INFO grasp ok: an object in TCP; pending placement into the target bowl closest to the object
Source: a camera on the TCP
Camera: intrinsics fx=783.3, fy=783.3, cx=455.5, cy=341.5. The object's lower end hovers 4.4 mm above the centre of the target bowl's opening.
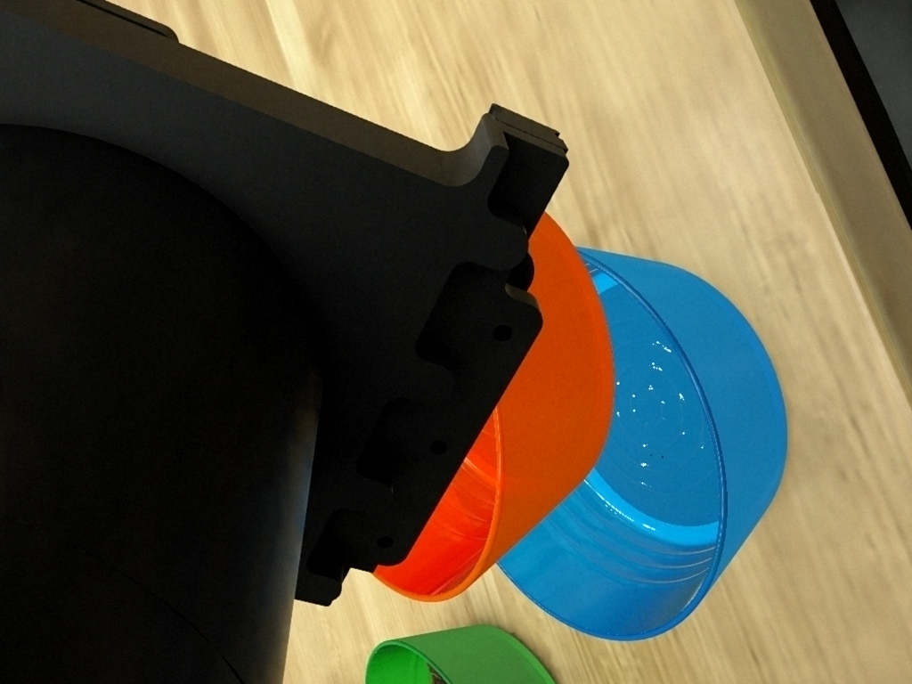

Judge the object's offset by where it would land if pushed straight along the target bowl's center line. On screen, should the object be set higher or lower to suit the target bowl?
lower

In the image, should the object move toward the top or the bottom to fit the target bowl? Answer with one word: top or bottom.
bottom

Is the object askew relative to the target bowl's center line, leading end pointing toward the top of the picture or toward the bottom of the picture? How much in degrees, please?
1° up

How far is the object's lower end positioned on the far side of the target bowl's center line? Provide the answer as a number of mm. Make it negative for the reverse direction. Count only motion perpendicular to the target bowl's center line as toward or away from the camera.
+2.7

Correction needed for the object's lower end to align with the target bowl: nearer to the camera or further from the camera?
nearer

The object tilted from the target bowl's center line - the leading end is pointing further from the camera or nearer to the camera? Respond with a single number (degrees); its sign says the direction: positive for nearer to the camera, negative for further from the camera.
+1

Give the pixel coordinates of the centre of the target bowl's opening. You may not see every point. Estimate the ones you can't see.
(549, 443)

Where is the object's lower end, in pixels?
(498, 344)

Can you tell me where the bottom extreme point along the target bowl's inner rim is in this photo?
(613, 636)

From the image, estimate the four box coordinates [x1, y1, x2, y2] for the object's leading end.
[410, 182, 618, 497]

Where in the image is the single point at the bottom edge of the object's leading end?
(550, 498)

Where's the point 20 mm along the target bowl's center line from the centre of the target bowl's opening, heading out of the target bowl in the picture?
(497, 462)

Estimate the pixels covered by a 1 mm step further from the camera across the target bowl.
2.1

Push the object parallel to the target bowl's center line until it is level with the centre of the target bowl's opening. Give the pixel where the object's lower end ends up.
(509, 341)

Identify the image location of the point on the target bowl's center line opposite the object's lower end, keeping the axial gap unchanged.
(538, 447)
